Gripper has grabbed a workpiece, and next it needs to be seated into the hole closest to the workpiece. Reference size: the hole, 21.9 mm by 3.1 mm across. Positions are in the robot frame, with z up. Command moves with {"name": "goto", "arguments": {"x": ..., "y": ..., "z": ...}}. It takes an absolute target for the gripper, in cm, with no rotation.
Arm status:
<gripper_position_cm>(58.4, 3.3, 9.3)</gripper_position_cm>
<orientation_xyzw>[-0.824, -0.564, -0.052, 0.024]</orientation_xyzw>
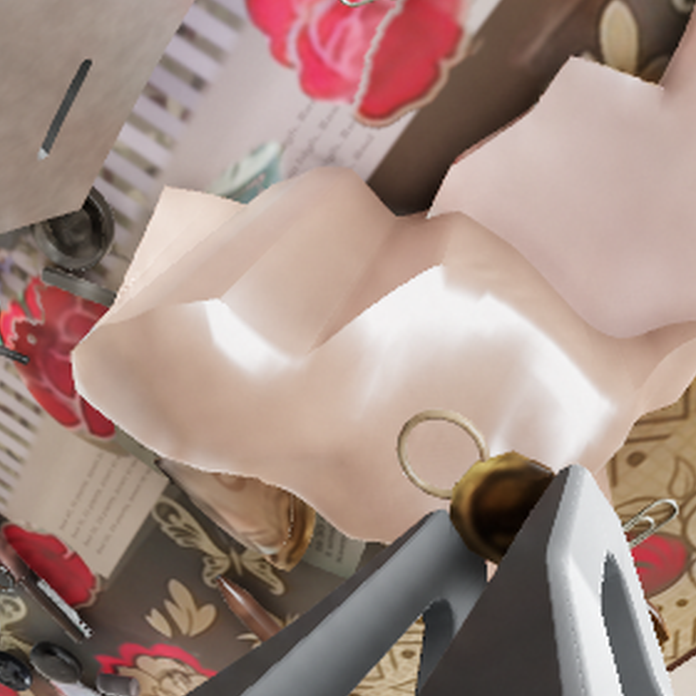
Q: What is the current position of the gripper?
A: (58.4, 3.3, 9.3)
